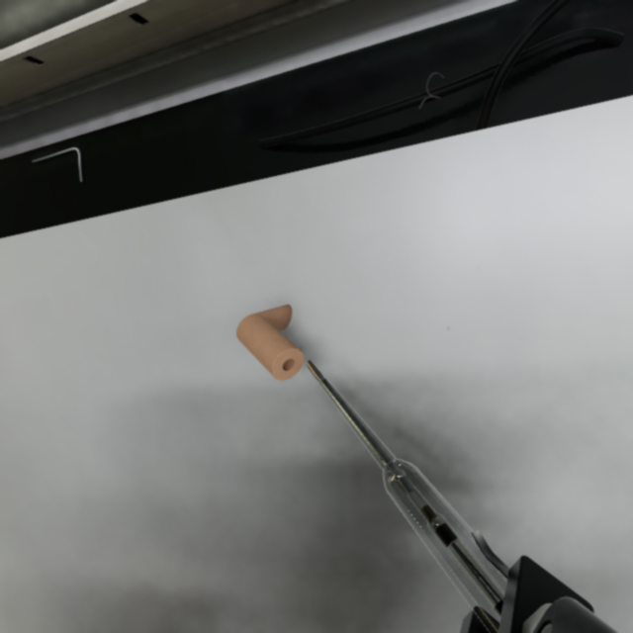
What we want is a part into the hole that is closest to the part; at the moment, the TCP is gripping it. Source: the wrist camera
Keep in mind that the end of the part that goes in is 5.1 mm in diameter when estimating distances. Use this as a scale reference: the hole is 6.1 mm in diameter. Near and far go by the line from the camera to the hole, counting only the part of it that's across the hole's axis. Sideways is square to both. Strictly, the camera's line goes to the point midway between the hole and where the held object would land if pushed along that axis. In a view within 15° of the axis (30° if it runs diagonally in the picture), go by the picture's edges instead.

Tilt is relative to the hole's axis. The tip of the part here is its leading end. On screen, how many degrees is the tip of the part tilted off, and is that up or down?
6.7°, up
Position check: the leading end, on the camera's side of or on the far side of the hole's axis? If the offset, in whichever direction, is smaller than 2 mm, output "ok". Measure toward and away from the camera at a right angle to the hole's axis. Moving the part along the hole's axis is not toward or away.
Far side
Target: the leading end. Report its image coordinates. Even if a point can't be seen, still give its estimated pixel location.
[307, 362]
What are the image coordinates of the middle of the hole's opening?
[288, 364]
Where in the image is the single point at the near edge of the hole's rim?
[285, 361]
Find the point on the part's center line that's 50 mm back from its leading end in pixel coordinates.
[373, 443]
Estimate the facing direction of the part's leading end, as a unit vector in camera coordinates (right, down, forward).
[-0.52, -0.56, 0.65]
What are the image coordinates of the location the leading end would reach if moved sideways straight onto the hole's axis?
[291, 367]
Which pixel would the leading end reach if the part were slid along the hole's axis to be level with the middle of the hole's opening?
[304, 359]
